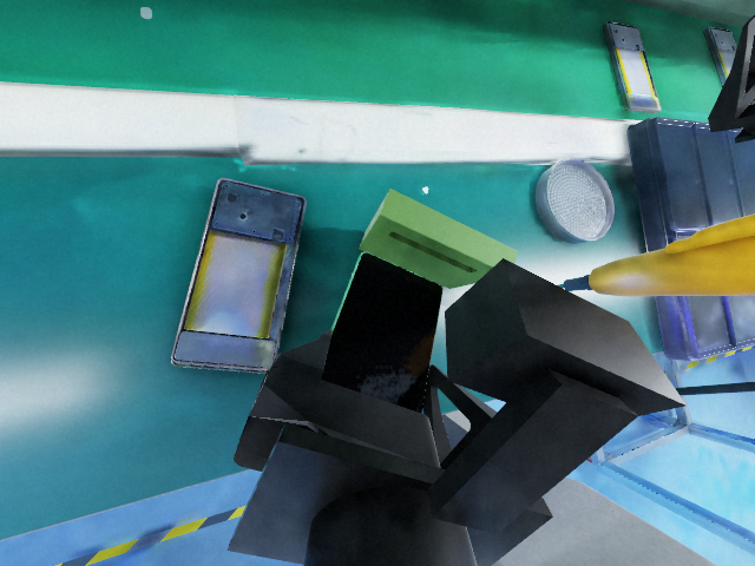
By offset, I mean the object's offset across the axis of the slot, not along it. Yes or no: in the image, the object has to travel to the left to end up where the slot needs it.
No
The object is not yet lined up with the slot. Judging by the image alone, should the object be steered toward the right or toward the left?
Toward the right
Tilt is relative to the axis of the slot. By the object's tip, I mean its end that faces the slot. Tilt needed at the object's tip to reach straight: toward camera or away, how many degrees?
Toward, 15°
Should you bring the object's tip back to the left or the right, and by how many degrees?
The right, 4°
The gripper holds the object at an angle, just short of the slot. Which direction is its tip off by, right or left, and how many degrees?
Left, 4 degrees
